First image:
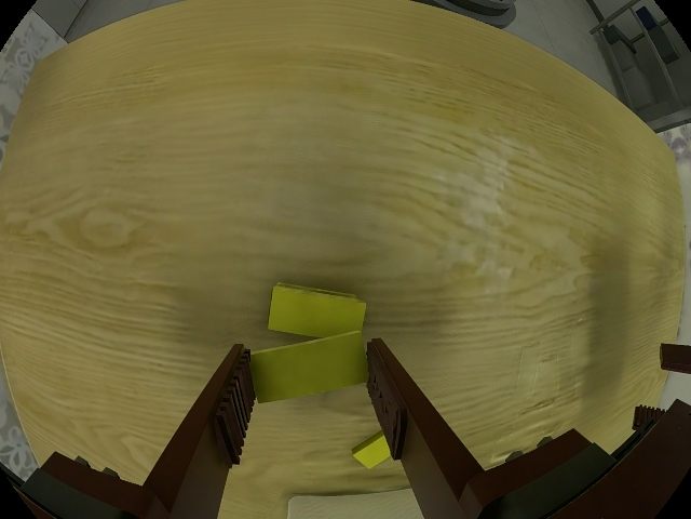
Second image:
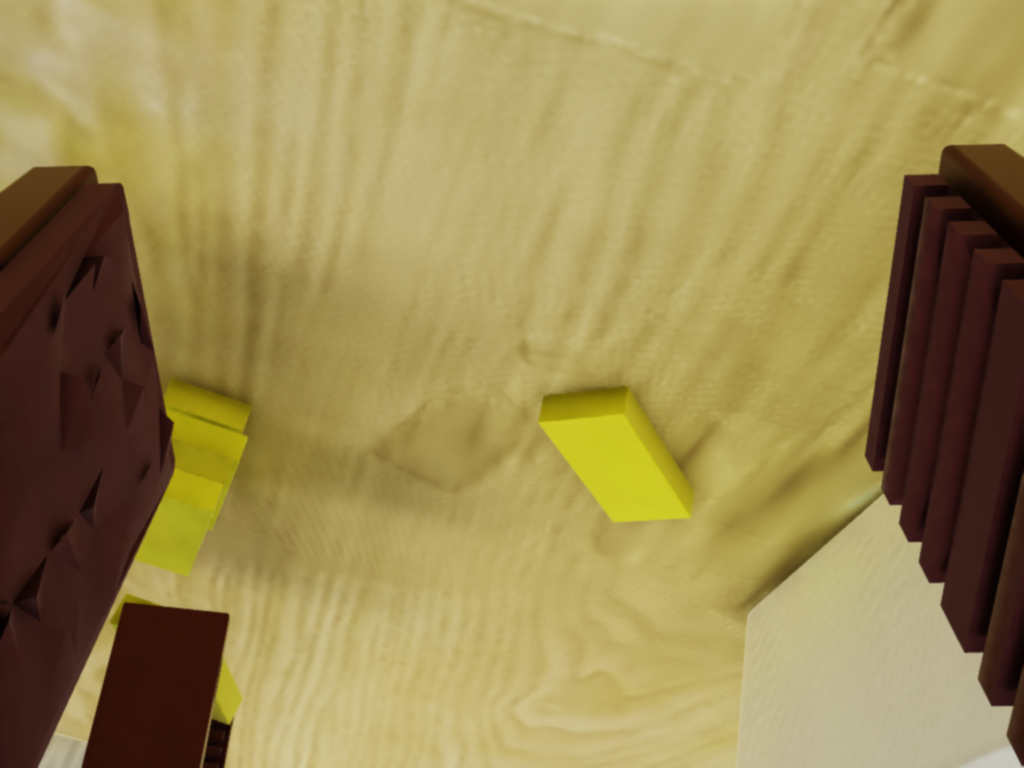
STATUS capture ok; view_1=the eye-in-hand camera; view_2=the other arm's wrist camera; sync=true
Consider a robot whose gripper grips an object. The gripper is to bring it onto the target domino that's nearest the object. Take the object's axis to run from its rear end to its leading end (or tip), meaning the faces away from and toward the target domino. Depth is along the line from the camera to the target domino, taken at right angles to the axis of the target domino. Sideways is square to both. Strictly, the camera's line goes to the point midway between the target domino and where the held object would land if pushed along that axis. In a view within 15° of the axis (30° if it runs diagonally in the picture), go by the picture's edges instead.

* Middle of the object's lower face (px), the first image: (308,365)
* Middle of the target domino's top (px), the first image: (316,316)
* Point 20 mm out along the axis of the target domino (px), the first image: (317,327)
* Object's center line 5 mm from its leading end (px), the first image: (308,368)
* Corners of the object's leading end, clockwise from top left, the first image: (249,352), (357,330), (368,376), (261,397)
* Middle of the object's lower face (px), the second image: (188,648)
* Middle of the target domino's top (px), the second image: (159,533)
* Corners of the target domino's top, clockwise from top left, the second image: (125,482), (214,511), (188,577), (110,553)
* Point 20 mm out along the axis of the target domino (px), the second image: (130,610)
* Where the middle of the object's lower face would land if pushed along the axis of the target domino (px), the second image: (220,555)
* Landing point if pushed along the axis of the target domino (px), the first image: (309,346)
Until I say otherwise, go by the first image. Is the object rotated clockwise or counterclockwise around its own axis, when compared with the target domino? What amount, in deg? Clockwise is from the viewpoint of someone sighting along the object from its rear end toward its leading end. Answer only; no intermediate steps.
21° counterclockwise
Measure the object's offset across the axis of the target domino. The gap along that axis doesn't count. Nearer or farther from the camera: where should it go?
nearer
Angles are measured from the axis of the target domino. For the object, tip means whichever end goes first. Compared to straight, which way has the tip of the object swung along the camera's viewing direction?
Away from the camera
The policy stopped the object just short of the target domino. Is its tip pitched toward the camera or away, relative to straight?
Its tip is pitched away from the camera.
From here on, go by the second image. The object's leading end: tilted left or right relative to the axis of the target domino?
Right
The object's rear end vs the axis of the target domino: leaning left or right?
Left
